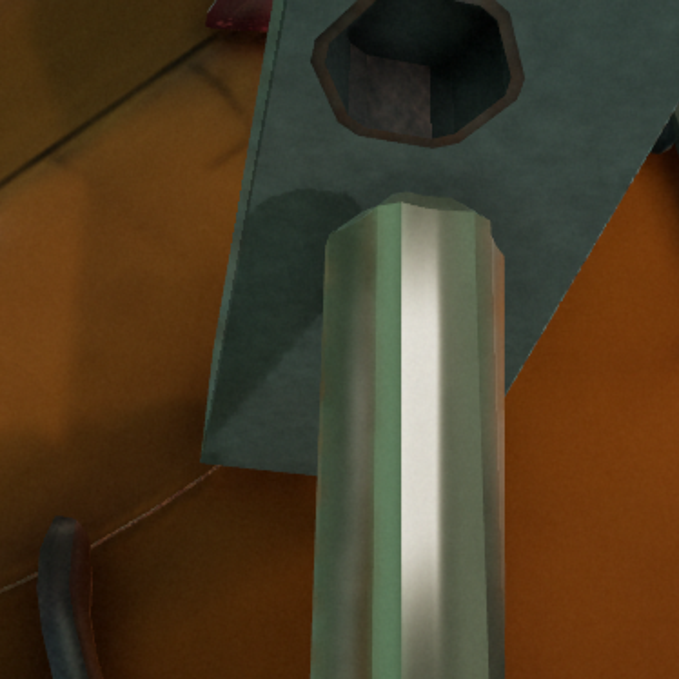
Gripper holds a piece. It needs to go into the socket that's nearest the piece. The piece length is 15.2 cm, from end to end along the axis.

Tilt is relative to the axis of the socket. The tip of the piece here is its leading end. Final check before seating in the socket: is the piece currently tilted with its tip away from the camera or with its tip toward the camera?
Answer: It is tilted with its tip 9.8° toward the camera.
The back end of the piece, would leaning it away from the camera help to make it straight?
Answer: No
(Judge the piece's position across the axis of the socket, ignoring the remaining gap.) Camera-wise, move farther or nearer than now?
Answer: Nearer
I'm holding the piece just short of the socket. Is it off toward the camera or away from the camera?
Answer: It's off away from the camera.
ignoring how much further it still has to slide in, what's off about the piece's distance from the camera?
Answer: it's too far
